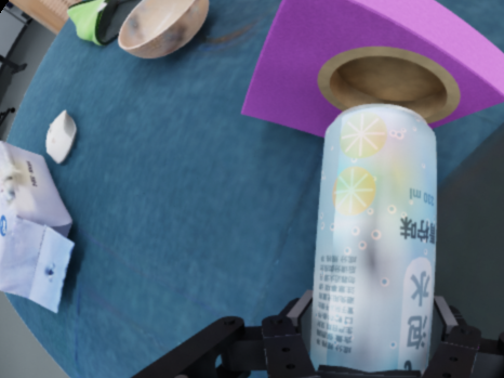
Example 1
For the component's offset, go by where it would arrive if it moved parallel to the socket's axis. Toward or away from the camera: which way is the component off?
Away from the camera
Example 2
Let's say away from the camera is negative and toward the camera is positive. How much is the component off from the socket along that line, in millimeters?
-5 mm
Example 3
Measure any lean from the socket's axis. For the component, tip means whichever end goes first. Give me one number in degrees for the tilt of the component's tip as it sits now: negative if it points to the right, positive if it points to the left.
+6°
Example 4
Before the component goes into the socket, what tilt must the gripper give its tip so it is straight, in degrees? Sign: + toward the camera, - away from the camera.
+2°
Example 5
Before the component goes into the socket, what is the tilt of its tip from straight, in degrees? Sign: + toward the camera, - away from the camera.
-2°
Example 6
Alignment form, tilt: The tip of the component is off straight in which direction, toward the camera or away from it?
The tip is off straight by 2° away from the camera.
